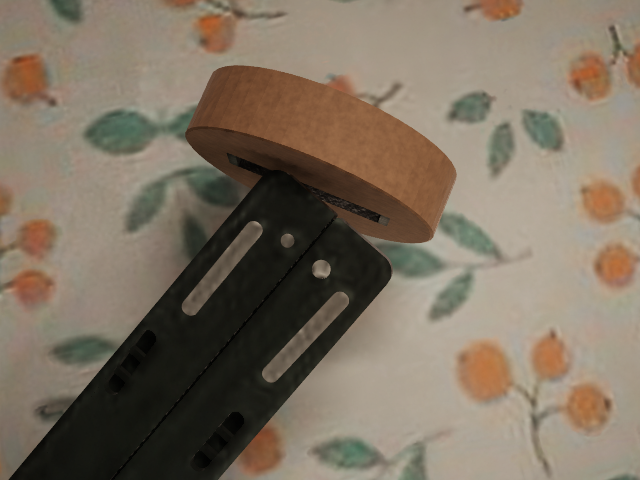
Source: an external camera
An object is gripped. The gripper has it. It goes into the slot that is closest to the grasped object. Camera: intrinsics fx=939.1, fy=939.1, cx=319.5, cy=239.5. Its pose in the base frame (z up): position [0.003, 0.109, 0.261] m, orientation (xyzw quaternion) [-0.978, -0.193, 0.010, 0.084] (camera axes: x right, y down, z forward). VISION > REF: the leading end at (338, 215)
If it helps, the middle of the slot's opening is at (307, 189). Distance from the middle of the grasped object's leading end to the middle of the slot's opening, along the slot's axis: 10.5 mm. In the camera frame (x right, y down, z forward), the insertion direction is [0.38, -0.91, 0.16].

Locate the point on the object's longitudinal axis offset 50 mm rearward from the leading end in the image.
(252, 316)
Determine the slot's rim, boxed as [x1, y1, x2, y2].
[235, 156, 380, 222]
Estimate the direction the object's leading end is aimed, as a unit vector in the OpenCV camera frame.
[0.64, -0.76, -0.09]
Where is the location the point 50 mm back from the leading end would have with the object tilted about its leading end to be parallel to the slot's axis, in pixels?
(286, 339)
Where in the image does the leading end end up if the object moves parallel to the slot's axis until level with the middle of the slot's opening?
(348, 190)
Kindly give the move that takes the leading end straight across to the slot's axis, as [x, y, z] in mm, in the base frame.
[-16.6, 0.0, -27.8]
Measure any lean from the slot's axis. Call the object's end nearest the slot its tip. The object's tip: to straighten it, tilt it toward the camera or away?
Away, by 15.0°.
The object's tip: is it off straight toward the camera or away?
Toward, by 15.0°.
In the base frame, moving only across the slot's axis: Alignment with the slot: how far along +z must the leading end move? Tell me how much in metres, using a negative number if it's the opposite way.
-0.028
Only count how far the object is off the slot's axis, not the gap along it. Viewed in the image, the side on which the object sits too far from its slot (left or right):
Right
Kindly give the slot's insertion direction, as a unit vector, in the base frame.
[0.00, 1.00, 0.00]
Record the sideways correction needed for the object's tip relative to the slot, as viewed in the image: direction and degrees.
Left, 17.5°
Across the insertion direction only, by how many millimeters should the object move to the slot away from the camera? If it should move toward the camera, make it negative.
+29 mm
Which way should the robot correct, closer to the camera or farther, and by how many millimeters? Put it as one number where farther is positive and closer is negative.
+29 mm
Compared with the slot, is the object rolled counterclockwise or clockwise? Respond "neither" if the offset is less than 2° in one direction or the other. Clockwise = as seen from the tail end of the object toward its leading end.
neither
